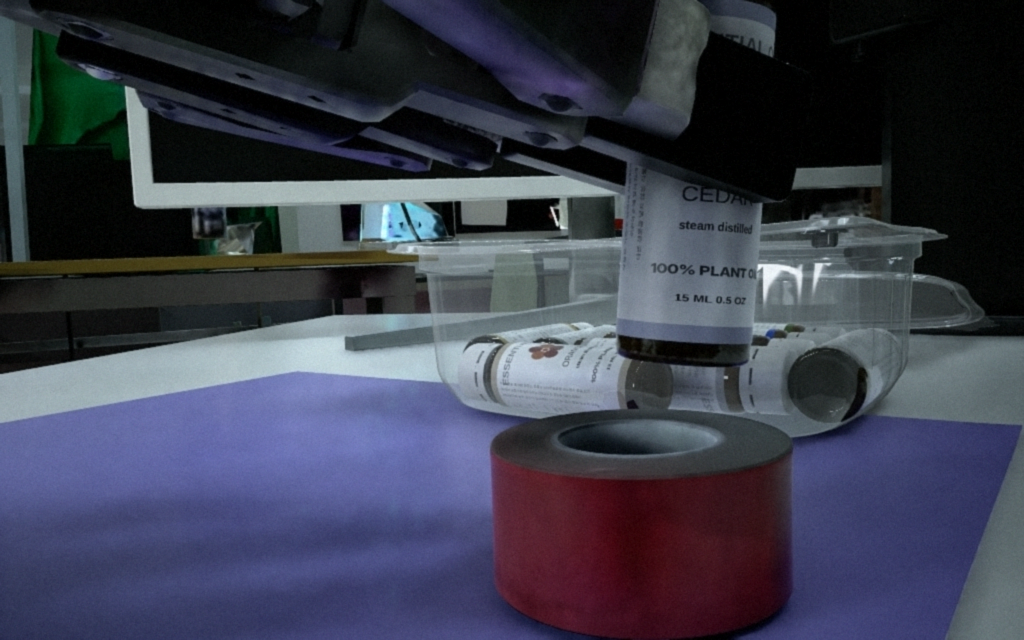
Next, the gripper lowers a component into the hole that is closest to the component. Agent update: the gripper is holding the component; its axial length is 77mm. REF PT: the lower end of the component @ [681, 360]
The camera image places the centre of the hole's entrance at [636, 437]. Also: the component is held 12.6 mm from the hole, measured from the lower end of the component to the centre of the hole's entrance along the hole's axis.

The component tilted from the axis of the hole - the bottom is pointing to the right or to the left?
left

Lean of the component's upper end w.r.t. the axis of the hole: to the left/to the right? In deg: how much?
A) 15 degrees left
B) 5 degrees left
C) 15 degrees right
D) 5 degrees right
D

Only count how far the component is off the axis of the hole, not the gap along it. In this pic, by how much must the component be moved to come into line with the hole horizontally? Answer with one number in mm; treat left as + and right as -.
+8.0 mm

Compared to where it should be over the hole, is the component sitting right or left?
right

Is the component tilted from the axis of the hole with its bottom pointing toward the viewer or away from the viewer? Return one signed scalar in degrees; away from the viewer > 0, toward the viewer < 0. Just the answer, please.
-2

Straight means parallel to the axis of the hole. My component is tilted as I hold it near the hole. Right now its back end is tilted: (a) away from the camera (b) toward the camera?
a

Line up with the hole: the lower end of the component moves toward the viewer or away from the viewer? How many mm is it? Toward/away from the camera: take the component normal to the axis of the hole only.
toward, 5.1 mm

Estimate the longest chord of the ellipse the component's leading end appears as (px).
134 px

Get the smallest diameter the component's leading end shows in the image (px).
12 px

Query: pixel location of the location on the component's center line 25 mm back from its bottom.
[691, 218]

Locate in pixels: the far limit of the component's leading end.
[679, 354]

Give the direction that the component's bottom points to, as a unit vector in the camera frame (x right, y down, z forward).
[-0.06, 1.00, 0.05]

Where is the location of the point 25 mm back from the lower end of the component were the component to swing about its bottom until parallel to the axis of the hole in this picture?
[678, 217]

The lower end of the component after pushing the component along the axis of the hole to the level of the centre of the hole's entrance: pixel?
[682, 430]
